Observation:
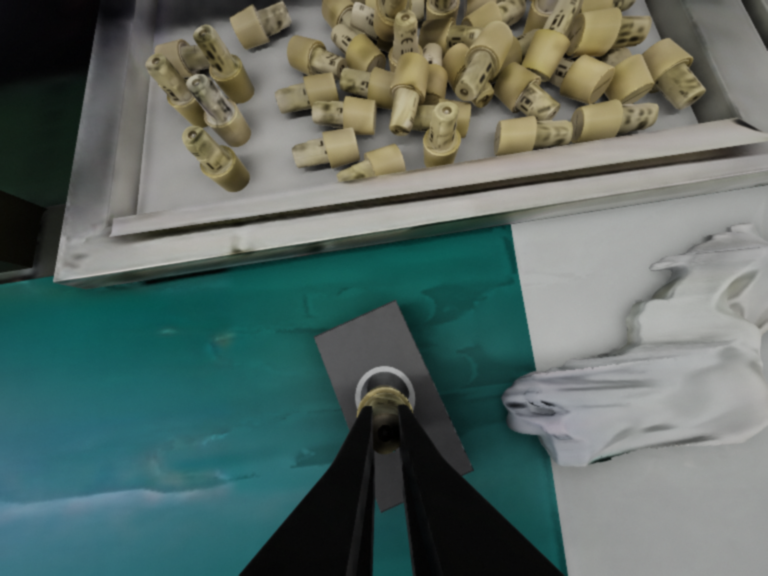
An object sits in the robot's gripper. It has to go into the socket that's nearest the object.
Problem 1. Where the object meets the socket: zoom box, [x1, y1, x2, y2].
[330, 340, 440, 450]
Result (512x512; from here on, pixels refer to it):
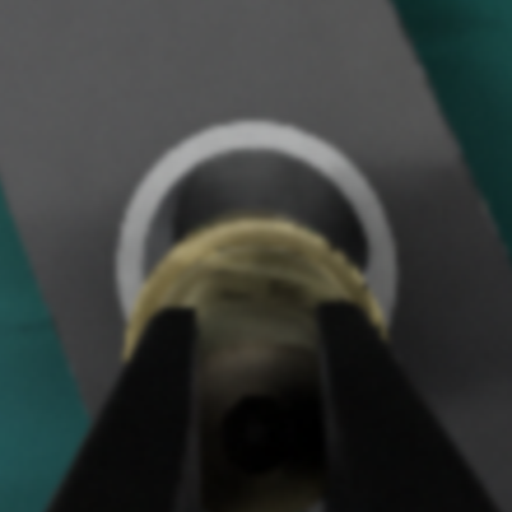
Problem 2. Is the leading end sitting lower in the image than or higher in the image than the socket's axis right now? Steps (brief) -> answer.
Leading end at [254, 314], socket at [255, 268]
Gap along the axis ≈ 2.2 mm
Pushed straight in, it lands at [256, 310]
Its miss has a component of 42.2 px down in the image
Scale that way ≈ 10.59 px/mm
Offset = 42.2 / 10.59 = 4.0 mm
So: lower
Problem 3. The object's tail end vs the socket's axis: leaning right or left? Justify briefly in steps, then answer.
Leading end at [254, 314]
30 mm back along its center line: [258, 392]
If it were straight, that would be at [224, 397]
The difference has a component of 34.3 px right
At about 13.05 px/mm, that's 34.3 / 13.05 = 2.6 mm
Its tail end leans asin(2.6 / 30) = 5° that way, so its leading end points left
So: right
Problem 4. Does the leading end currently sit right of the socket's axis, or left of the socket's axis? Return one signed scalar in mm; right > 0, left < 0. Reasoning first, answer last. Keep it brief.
Leading end at [254, 314], socket at [255, 268]
Gap along the axis ≈ 2.2 mm
Pushed straight in, it lands at [256, 310]
Its miss has a component of 0.8 px right
Scale that way ≈ 10.0 px/mm
Offset = 0.8 / 10.0 = 0.1 mm
So: 0.1
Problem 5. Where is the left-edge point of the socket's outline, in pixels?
[140, 266]
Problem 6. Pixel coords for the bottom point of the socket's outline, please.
[255, 393]
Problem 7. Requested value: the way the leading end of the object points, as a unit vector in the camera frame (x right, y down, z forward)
[-0.01, 0.20, 0.98]
